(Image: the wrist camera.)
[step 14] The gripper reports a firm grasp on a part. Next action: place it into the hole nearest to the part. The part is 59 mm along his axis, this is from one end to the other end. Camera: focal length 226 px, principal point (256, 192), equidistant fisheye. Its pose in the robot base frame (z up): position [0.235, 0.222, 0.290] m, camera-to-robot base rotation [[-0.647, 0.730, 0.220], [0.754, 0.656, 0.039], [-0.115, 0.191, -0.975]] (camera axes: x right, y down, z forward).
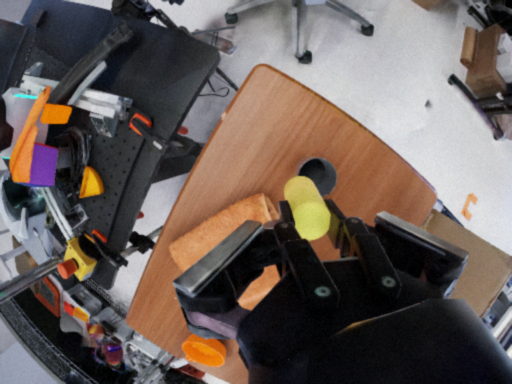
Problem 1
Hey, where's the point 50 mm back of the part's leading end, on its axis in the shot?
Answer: (308, 216)
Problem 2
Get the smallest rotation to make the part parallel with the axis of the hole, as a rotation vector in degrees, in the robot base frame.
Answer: [10, -6, 0]
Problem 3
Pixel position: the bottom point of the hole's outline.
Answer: (316, 197)
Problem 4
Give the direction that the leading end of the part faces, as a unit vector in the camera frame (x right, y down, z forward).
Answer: [0.05, -0.37, 0.93]
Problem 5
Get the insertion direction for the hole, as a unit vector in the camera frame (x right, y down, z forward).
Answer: [0.12, -0.19, 0.97]
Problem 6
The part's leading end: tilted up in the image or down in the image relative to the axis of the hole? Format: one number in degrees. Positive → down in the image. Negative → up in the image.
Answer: -10.4
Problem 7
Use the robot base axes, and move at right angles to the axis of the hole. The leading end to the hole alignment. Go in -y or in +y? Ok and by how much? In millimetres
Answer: +y, 10.9 mm
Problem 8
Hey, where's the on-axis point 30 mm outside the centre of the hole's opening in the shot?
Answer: (322, 182)
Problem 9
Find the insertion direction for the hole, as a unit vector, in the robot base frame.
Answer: [0.00, 0.00, -1.00]
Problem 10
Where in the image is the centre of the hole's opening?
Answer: (317, 178)
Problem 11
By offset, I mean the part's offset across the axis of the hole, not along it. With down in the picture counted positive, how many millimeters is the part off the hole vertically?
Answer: 8.1 mm
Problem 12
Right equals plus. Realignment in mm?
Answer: 21.4 mm
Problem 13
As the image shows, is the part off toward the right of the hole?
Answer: No
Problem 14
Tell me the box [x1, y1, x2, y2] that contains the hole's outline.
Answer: [298, 158, 336, 197]
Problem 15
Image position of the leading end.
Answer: (299, 191)
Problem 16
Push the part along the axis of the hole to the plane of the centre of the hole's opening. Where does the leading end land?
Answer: (297, 185)
